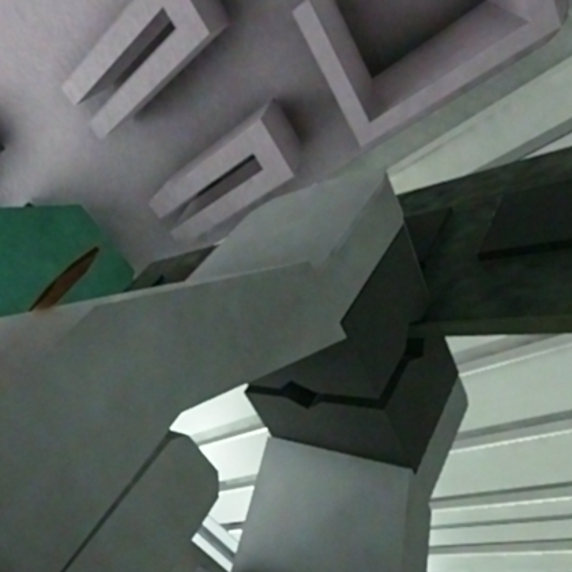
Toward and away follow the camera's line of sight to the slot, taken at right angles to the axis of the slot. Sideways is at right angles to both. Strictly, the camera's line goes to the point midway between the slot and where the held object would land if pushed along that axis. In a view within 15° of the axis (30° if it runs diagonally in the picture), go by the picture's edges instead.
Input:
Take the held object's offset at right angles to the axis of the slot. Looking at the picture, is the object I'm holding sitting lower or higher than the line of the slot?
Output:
lower

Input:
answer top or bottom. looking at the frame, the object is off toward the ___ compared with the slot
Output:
bottom

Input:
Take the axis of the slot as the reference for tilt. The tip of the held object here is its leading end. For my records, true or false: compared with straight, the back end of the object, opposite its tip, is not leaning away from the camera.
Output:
True

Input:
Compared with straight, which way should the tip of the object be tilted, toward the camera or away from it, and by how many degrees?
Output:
Toward the camera, 4°

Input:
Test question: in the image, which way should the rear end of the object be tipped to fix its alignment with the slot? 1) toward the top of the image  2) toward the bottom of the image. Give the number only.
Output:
1

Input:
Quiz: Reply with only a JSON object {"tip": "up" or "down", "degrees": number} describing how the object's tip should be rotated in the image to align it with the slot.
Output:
{"tip": "down", "degrees": 7}
